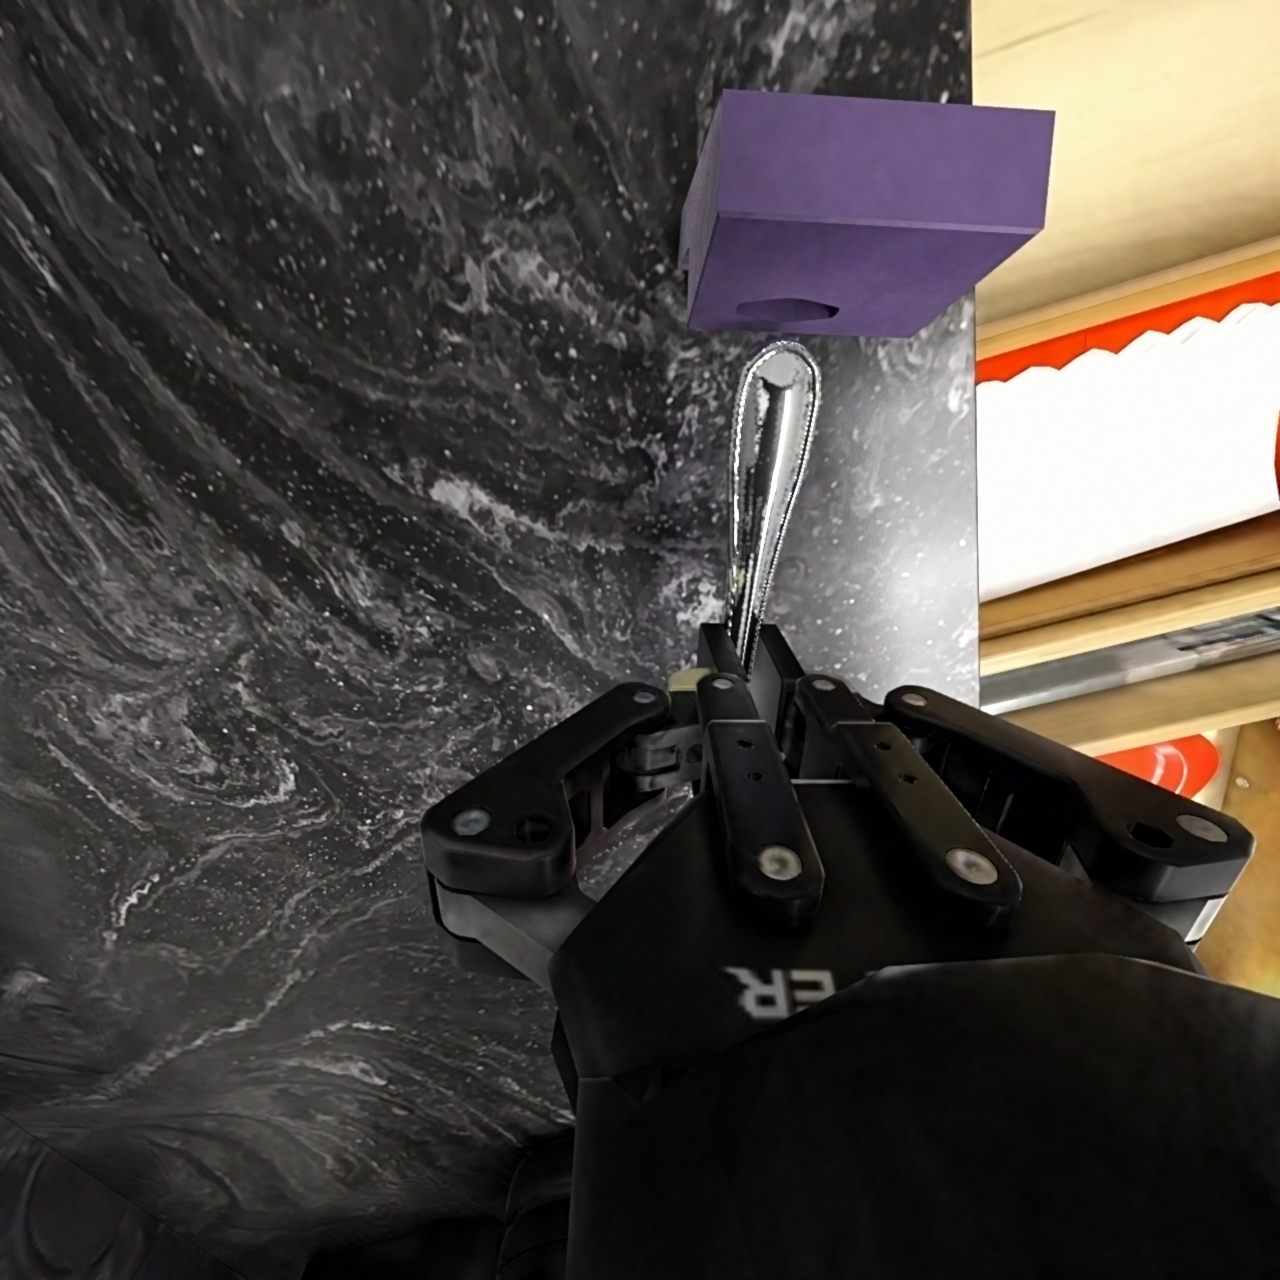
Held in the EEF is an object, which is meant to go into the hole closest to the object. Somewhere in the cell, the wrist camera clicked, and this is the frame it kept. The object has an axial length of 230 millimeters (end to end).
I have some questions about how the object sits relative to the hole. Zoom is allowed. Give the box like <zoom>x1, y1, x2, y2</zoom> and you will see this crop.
<zoom>630, 230, 1070, 670</zoom>
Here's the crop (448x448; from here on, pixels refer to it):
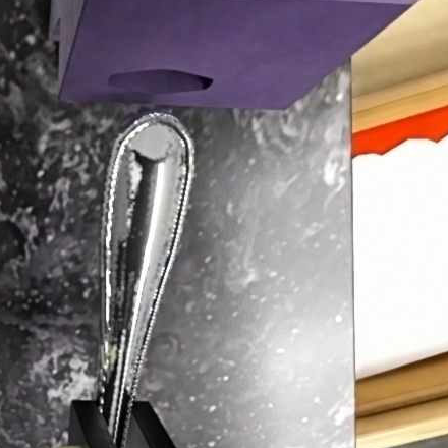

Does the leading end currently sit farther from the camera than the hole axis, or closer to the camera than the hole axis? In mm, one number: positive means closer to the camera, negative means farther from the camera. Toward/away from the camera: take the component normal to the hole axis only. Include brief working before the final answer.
Leading end at [157, 110], hole at [159, 82]
Gap along the axis ≈ 5.7 mm
Pushed straight in, it lands at [159, 81]
Its miss has a component of 0.5 px closer to the camera
Scale that way ≈ 2.21 px/mm
Offset = 0.5 / 2.21 = 0.2 mm
=> 0.2

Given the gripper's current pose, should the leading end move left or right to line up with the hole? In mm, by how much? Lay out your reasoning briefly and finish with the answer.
Leading end at [157, 110], hole at [159, 82]
Gap along the axis ≈ 5.7 mm
Pushed straight in, it lands at [159, 81]
Its miss has a component of 0.6 px left
Scale that way ≈ 4.85 px/mm
Offset = 0.6 / 4.85 = 0.1 mm
=> Right, 0.1 mm

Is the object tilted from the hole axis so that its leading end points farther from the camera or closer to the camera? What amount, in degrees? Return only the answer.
Closer, 26 degrees

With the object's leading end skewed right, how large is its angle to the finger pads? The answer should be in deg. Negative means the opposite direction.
0

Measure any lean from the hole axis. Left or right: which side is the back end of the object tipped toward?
Left

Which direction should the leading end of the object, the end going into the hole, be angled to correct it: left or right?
left

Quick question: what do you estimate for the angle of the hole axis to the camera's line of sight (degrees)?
66 degrees

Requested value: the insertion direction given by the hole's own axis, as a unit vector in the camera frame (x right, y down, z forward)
[0.03, -0.99, -0.11]

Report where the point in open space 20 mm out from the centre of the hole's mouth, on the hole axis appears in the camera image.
[154, 179]

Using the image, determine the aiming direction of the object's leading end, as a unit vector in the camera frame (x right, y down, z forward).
[0.02, -0.84, -0.54]

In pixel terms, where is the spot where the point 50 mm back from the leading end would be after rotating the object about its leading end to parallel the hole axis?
[145, 345]

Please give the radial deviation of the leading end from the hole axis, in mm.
0.3 mm
